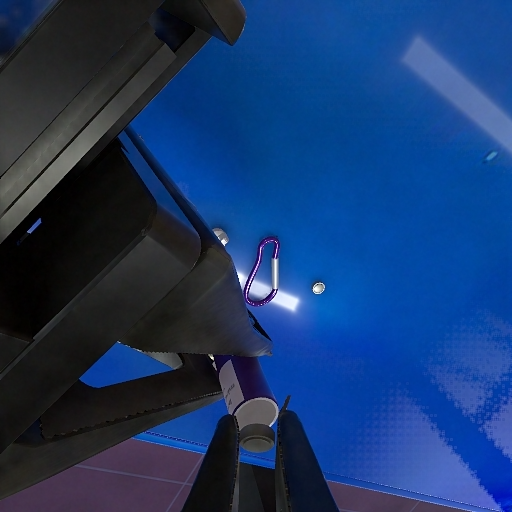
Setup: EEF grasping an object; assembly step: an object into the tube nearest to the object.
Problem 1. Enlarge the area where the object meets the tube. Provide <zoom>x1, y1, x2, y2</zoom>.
<zoom>210, 380, 310, 480</zoom>
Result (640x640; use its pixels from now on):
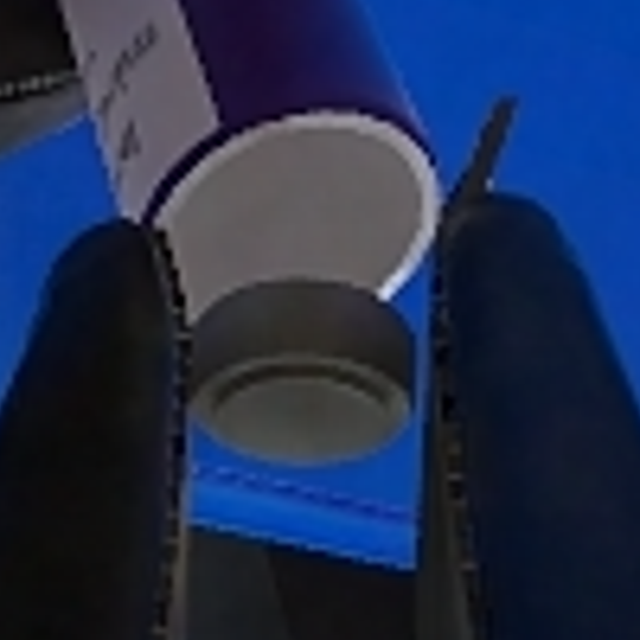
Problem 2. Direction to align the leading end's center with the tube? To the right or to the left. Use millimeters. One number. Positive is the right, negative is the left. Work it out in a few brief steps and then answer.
Leading end at (302, 334), tube at (294, 231)
Gap along the axis ≈ 4.8 mm
Pushed straight in, it lands at (272, 240)
Its miss has a component of 24.0 px to the left
Scale that way ≈ 25.04 px/mm
Offset = 24.0 / 25.04 = 1.0 mm
Answer: +1.0
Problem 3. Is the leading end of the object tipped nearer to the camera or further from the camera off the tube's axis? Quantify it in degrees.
Nearer, 10 degrees
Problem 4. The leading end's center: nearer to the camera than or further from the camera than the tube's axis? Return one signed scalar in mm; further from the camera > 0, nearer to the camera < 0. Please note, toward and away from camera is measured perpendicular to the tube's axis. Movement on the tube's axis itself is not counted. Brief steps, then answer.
Leading end at (302, 334), tube at (294, 231)
Gap along the axis ≈ 4.8 mm
Pushed straight in, it lands at (272, 240)
Its miss has a component of 0.9 px further from the camera
Scale that way ≈ 17.84 px/mm
Offset = 0.9 / 17.84 = 0.1 mm
Answer: +0.1
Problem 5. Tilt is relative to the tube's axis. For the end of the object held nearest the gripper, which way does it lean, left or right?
left
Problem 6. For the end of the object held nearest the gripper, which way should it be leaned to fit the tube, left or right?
right
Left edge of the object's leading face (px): (191, 343)
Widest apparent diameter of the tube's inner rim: 269 px
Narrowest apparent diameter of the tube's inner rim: 191 px
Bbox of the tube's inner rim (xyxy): [164, 126, 421, 333]
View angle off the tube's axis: 48 degrees
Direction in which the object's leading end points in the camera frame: [0.02, -0.61, 0.79]
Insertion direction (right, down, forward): [-0.25, -0.40, 0.88]
